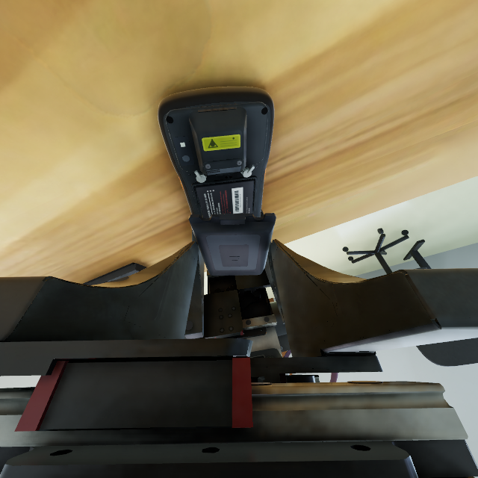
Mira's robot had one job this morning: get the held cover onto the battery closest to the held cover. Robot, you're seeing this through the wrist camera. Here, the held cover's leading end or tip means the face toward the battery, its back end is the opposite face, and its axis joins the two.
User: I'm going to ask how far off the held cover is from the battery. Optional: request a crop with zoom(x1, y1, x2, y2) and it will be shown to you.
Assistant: zoom(170, 110, 350, 290)
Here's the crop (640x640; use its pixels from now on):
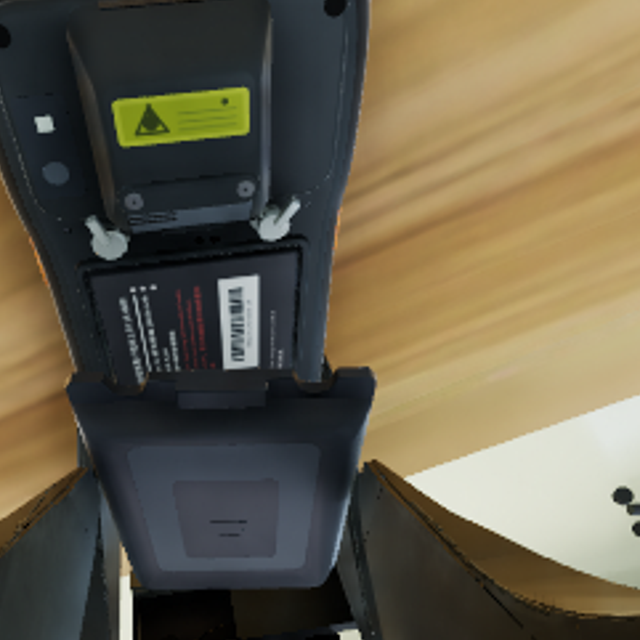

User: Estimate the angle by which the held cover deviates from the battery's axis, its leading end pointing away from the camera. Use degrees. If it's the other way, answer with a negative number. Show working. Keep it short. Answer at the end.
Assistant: Leading end at x=228, y=491
10 mm back along its center line: x=228, y=527
If it were straight, that would be at x=234, y=527
The difference has a component of 0.5 px towards the camera
At about 1.91 px/mm, that's 0.5 / 1.91 = 0.3 mm
Its back end leans asin(0.3 / 10) = 2° that way, so its leading end points away from the camera
Final answer: 2

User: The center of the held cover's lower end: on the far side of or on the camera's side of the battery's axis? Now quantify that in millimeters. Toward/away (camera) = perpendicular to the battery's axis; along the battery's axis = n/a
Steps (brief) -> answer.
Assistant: Leading end at x=228, y=491, battery at x=205, y=369
Gap along the axis ≈ 39.4 mm
Pushed straight on, it lands at x=207, y=369
Its miss has a component of 0.5 px away from the camera
Scale that way ≈ 2.37 px/mm
Offset = 0.5 / 2.37 = 0.2 mm
Final answer: 0.2 mm to the far side

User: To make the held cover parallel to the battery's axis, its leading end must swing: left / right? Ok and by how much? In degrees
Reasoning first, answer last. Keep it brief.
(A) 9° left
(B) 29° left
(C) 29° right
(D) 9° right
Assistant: Leading end at x=228, y=491
10 mm back along its center line: x=228, y=527
If it were straight, that would be at x=234, y=527
The difference has a component of 6.2 px left
At about 4.22 px/mm, that's 6.2 / 4.22 = 1.5 mm
Its back end leans asin(1.5 / 10) = 9° that way, so its leading end points right
Final answer: A

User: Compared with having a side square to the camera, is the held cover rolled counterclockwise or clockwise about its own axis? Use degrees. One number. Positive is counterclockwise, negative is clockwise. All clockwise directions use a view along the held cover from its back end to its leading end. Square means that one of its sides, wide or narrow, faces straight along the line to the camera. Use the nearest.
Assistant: 2
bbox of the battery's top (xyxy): [87, 252, 303, 454]
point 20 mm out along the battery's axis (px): x=215, y=427
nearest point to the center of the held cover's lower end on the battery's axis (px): x=226, y=491
